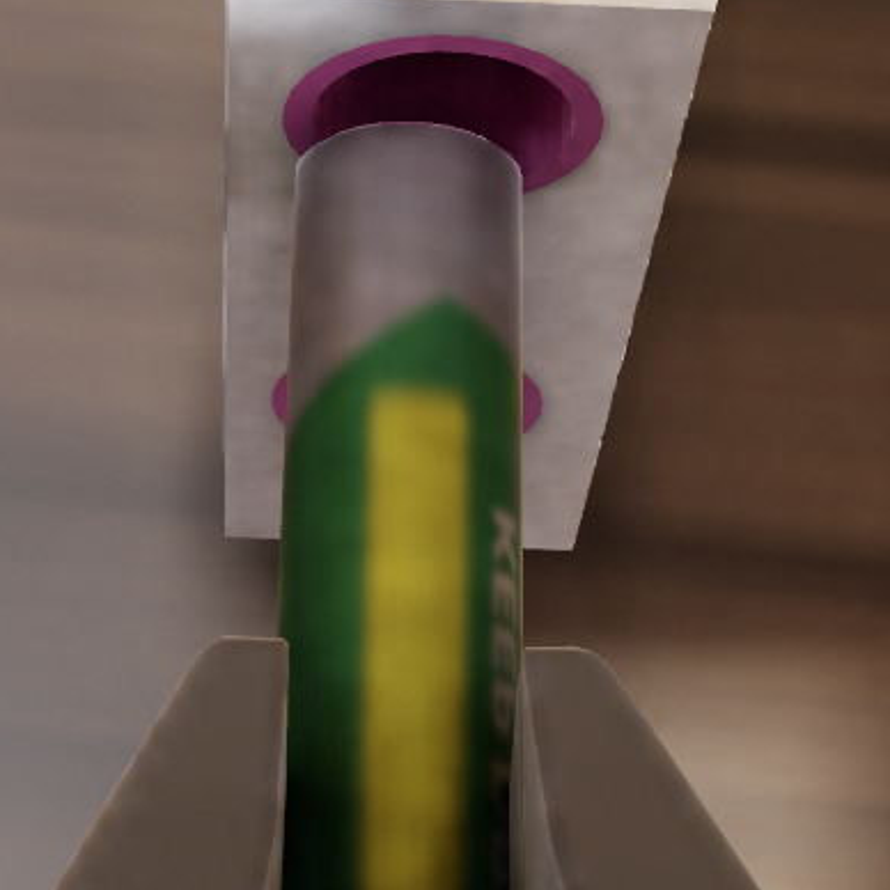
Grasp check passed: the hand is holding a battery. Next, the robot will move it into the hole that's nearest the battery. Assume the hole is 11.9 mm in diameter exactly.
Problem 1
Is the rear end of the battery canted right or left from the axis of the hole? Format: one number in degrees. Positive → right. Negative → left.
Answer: 0
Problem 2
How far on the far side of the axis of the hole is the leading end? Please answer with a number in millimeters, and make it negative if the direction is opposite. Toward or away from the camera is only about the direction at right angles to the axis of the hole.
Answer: +2
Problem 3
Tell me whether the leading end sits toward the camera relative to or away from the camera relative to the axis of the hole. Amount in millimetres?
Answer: Away, 2 mm
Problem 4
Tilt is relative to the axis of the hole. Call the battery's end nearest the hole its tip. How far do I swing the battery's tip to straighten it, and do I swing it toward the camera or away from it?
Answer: 5°, away from the camera
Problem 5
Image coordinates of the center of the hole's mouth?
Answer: (442, 123)
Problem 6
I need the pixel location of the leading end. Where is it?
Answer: (408, 164)
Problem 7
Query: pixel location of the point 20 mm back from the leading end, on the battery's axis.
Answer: (399, 594)
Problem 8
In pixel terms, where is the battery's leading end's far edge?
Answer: (408, 211)
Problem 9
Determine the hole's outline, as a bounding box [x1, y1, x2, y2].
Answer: [310, 51, 575, 191]
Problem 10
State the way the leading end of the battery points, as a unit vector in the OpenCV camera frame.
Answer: [0.02, -0.87, 0.50]
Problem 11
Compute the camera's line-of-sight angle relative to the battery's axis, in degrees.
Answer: 64°
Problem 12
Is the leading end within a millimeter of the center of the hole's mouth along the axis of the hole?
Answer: Yes
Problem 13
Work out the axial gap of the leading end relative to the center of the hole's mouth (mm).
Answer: 1 mm
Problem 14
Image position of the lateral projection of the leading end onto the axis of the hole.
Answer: (442, 138)
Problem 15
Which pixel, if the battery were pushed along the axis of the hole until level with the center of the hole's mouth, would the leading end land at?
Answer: (408, 149)
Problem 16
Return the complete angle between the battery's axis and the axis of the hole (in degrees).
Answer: 5°
